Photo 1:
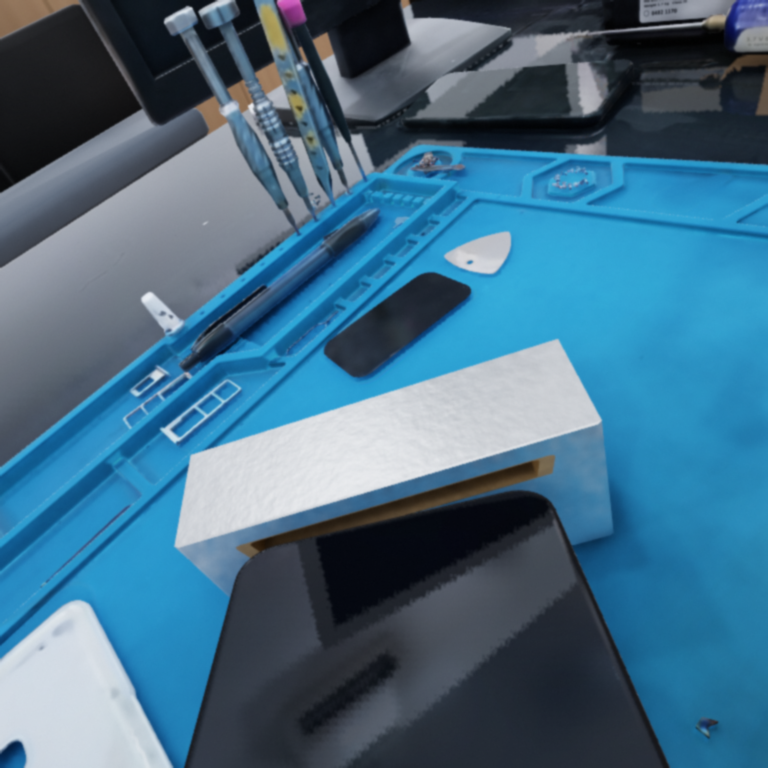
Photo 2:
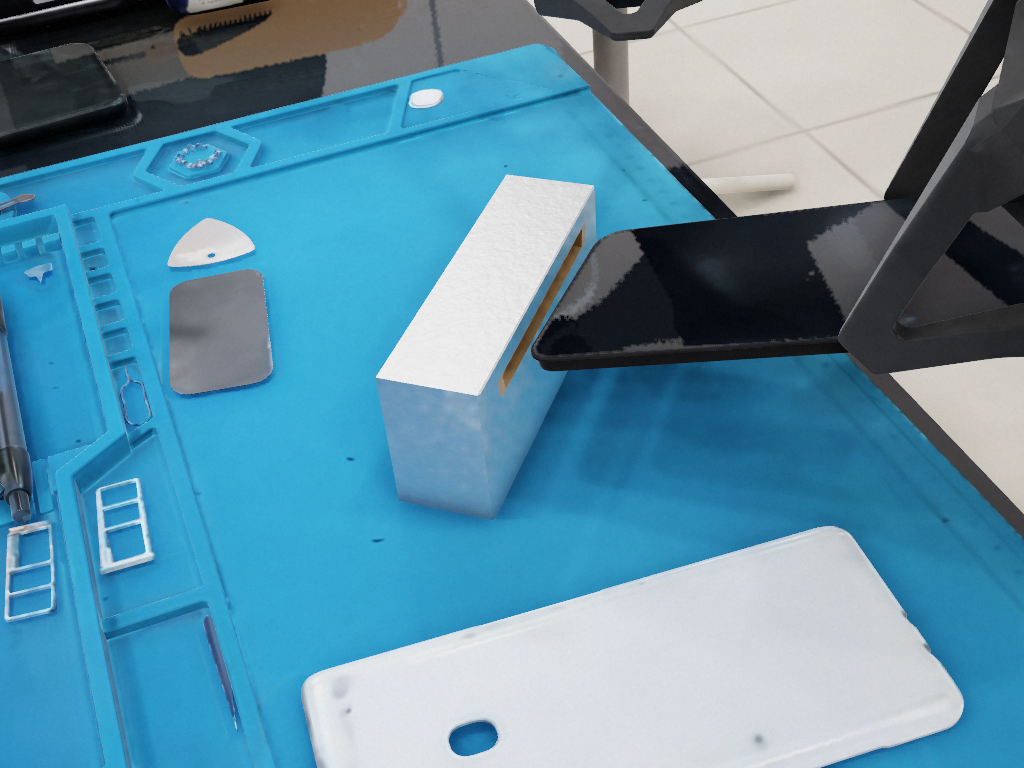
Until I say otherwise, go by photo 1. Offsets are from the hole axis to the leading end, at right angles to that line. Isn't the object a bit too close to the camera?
Yes

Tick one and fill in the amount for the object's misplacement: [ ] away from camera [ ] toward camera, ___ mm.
Toward camera, 3.7 mm

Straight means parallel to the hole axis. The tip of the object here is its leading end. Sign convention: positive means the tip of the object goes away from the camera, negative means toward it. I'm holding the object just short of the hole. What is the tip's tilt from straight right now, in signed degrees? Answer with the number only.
15.2

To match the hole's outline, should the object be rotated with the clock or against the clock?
against

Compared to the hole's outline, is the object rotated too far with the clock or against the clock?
with

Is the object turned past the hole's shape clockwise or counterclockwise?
clockwise

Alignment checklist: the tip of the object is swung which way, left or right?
right

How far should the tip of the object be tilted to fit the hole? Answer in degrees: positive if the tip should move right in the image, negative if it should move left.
-3.6°

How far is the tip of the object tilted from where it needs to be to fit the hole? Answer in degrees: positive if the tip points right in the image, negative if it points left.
+3.6°
